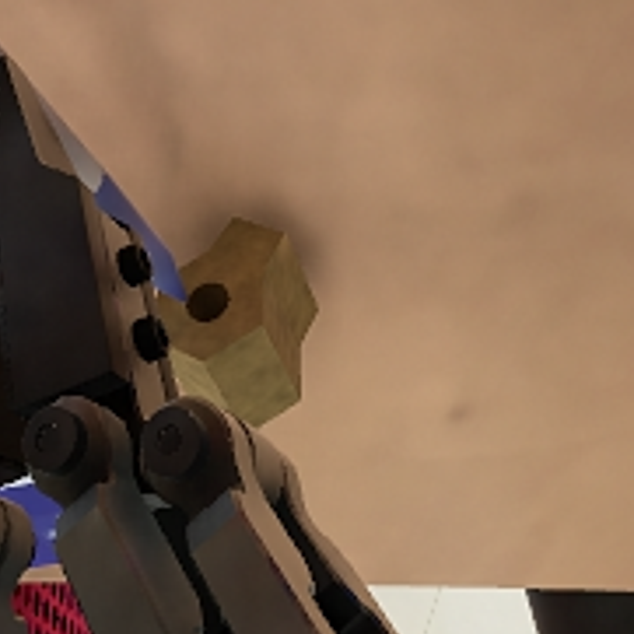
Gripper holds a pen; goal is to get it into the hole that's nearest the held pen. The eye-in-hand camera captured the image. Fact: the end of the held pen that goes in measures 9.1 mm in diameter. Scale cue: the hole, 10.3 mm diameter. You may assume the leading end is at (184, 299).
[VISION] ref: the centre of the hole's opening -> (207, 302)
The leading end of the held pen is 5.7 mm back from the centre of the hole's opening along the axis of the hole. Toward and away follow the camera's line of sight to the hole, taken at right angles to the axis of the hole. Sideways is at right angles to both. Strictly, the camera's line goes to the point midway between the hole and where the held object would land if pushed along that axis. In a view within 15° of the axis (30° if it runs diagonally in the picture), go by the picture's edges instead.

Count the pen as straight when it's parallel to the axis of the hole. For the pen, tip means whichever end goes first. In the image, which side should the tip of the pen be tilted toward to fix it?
Left
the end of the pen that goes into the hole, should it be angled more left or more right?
left
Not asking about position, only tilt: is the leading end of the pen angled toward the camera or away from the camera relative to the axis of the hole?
away
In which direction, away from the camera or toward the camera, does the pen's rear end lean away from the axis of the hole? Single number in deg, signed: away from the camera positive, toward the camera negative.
-4
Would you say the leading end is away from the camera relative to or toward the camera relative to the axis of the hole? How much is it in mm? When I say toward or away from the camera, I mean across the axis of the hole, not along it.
1 mm toward
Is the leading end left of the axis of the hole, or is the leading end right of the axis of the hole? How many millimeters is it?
4 mm left
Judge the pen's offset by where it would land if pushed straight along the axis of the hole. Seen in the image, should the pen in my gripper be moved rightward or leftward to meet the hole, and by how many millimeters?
Rightward, 4 mm
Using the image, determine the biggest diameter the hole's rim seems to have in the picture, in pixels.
46
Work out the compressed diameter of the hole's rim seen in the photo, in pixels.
37
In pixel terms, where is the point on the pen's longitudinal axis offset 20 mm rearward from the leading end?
(144, 254)
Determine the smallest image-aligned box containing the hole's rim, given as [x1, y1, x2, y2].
[185, 282, 229, 322]
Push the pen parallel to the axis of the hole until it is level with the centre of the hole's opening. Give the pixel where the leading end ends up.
(193, 314)
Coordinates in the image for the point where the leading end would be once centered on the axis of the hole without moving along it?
(199, 287)
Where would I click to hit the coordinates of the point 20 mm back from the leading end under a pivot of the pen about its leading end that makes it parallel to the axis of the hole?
(152, 243)
